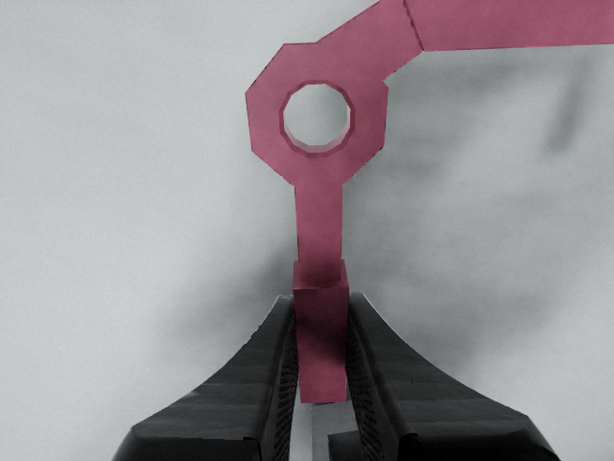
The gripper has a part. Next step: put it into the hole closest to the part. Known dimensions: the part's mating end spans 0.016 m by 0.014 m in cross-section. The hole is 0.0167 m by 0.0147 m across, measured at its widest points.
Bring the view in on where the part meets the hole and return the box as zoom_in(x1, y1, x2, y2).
zoom_in(190, 141, 510, 461)
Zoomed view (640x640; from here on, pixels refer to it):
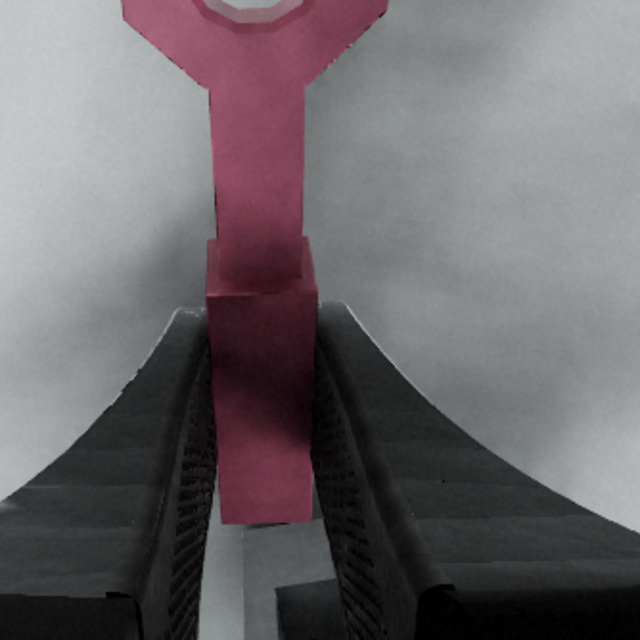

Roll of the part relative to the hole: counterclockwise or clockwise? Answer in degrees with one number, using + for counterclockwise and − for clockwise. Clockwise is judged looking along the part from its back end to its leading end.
-2

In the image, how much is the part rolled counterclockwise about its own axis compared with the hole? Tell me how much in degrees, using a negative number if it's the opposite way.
-2

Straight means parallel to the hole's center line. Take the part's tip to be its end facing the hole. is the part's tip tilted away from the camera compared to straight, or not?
yes

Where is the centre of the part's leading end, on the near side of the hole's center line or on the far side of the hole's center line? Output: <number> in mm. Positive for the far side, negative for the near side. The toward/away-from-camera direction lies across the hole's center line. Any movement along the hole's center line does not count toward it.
0.8

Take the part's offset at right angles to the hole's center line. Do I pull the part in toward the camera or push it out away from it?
Pull it in toward the camera, 0.8 mm.

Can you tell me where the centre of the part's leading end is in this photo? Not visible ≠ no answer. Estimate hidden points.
(264, 489)

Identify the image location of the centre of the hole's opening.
(319, 611)

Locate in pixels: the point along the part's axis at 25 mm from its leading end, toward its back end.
(262, 393)

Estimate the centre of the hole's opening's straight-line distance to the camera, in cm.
15.9 cm

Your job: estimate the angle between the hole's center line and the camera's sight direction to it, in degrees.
46 degrees

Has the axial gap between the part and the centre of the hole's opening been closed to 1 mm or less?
no

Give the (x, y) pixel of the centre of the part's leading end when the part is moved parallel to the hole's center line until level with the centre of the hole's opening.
(288, 613)

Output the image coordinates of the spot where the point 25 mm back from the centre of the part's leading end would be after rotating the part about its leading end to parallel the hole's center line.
(241, 367)

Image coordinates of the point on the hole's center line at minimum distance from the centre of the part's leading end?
(297, 486)
